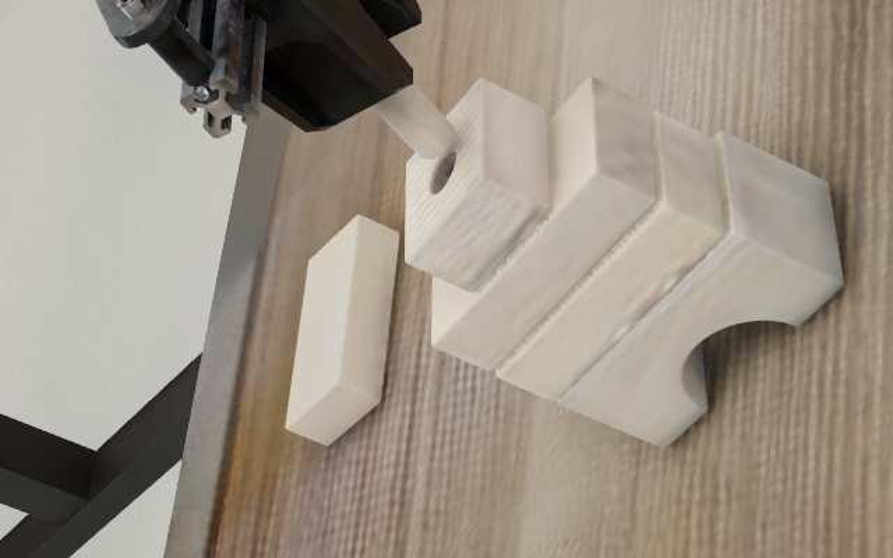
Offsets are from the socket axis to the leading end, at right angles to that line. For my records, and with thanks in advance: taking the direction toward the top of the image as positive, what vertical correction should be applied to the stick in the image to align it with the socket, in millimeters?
-5.1 mm
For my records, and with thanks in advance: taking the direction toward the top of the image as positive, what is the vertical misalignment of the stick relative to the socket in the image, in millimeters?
+5.1 mm
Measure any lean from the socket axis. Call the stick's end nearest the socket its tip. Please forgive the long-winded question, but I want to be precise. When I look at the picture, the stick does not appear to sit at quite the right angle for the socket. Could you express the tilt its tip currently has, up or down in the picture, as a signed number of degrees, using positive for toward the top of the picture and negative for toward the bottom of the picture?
-17°
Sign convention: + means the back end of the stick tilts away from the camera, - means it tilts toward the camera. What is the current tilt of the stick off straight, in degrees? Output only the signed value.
-15
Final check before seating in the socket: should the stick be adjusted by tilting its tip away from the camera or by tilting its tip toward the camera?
It should be adjusted by tilting its tip 15° toward the camera.
